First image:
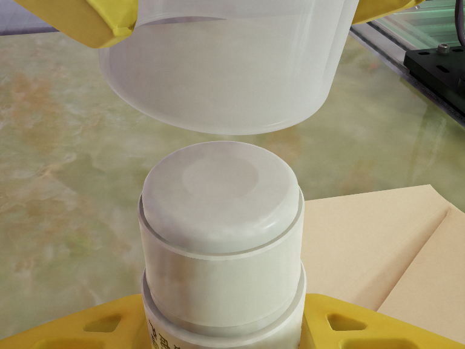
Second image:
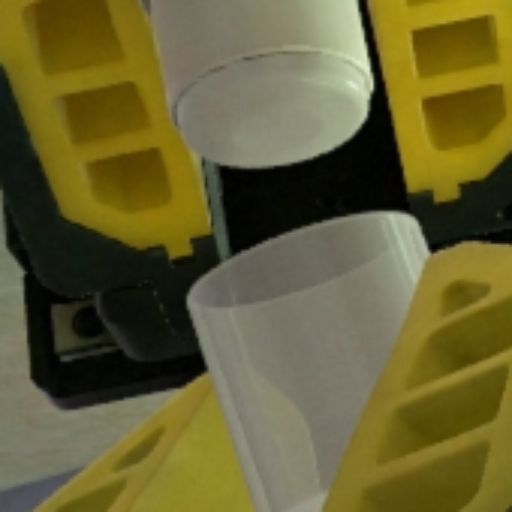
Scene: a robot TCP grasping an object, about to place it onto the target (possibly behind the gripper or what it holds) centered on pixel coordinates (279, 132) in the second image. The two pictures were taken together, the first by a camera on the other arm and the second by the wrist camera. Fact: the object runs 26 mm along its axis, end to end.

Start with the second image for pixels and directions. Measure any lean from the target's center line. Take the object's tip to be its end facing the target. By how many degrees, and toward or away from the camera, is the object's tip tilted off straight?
6.8 degrees, toward the camera.

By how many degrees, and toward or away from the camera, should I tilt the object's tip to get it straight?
6.8 degrees, away from the camera.

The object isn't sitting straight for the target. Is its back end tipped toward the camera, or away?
Away

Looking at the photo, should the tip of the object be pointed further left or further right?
It should be pointed further right.

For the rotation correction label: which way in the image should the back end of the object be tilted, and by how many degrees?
Left, 7.9°

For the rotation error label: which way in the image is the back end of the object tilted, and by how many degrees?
Right, 7.9°
